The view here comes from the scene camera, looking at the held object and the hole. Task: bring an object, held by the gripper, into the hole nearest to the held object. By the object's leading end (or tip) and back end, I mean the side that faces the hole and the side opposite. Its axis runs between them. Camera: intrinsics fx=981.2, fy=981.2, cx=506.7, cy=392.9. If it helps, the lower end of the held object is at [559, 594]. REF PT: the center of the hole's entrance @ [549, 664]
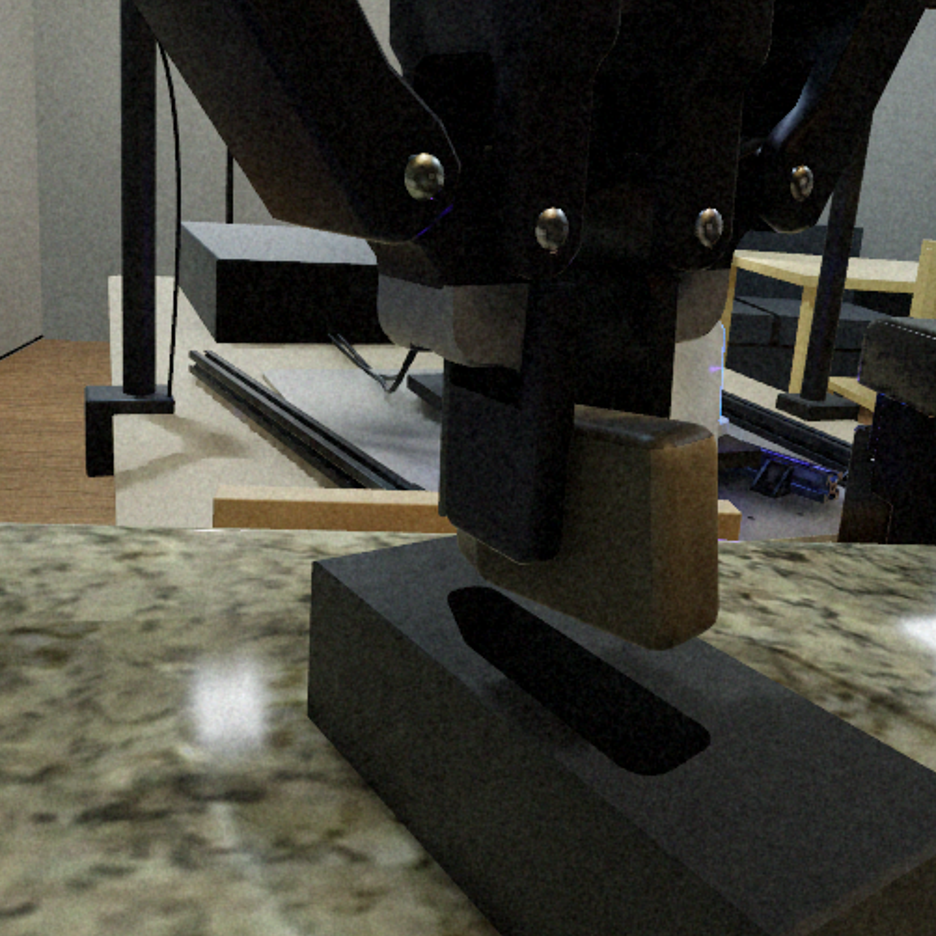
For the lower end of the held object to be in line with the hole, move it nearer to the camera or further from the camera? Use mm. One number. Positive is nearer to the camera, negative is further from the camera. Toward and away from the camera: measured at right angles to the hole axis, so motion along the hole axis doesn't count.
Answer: 1

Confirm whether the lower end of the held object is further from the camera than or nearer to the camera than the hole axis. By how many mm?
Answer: further, 1 mm

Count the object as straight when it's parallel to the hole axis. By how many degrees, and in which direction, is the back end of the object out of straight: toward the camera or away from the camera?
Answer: 5.6°, away from the camera

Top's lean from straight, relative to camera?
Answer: 5.6° away from the camera.

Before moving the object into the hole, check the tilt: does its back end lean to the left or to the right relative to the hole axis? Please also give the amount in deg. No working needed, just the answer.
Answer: left, 6.7°
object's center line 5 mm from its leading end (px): [558, 561]
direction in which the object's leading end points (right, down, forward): [0.03, 0.99, 0.12]
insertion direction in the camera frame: [-0.07, 0.97, 0.22]
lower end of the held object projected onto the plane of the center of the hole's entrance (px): [553, 663]
